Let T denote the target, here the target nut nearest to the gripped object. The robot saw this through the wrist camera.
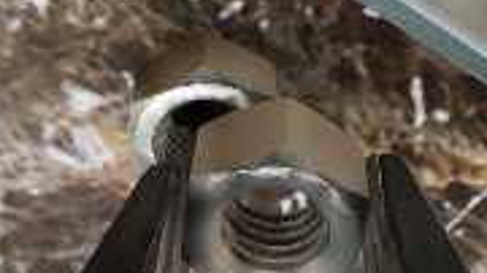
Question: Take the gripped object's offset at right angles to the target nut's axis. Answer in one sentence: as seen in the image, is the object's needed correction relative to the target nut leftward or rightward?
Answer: Its needed correction is leftward.

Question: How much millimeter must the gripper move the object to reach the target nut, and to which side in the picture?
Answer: 11 mm to the left

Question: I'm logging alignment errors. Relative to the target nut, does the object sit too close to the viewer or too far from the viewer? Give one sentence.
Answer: It sits too close to the viewer.

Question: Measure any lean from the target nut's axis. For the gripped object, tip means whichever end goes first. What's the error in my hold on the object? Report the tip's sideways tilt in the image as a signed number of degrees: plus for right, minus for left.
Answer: 5.5°

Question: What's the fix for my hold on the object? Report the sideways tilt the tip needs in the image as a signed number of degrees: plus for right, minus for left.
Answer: -5.5°
